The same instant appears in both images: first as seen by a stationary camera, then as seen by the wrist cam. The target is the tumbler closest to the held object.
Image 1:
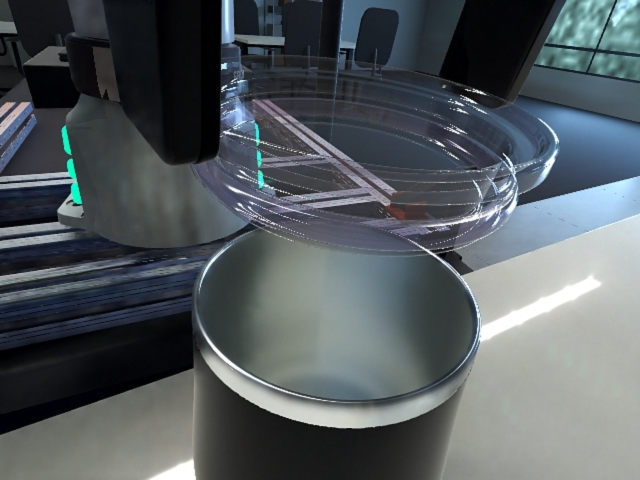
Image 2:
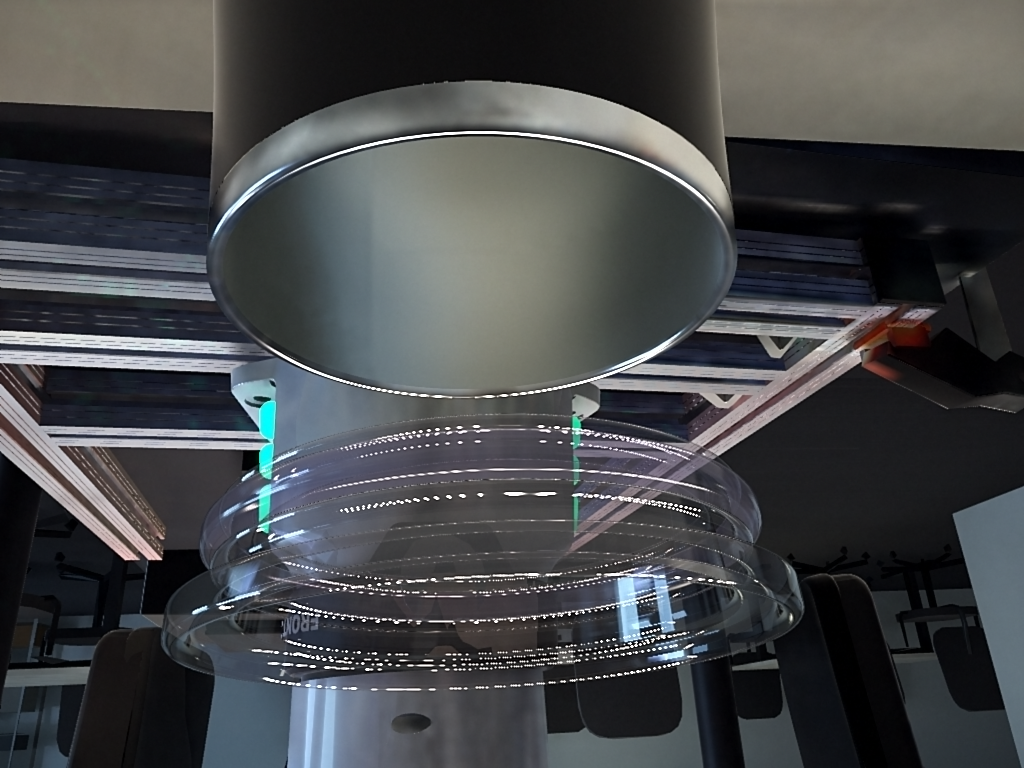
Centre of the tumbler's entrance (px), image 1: (337, 283)
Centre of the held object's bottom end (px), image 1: (349, 169)
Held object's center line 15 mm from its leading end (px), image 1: (361, 104)
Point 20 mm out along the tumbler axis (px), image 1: (345, 221)
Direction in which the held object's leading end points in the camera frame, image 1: [-0.12, 0.81, 0.57]
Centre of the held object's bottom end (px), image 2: (484, 520)
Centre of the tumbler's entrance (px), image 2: (477, 303)
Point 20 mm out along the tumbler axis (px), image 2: (480, 424)
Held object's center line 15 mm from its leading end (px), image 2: (488, 631)
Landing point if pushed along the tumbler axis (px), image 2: (477, 305)
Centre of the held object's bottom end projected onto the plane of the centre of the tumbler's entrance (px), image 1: (335, 282)
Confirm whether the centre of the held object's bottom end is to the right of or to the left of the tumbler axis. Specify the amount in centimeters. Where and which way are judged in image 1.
Left, 0.05 cm
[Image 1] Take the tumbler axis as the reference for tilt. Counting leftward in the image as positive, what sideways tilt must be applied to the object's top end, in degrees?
2.8°
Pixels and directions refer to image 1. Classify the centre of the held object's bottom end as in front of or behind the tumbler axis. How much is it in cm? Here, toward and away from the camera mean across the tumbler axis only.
Behind, 0.05 cm
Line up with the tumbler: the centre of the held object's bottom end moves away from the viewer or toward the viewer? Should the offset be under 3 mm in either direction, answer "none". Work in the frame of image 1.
none
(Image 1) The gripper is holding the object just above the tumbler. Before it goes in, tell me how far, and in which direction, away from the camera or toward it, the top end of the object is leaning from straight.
3.7 degrees, toward the camera
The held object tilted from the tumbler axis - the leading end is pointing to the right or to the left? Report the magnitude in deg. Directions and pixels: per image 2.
Left, 0.4°
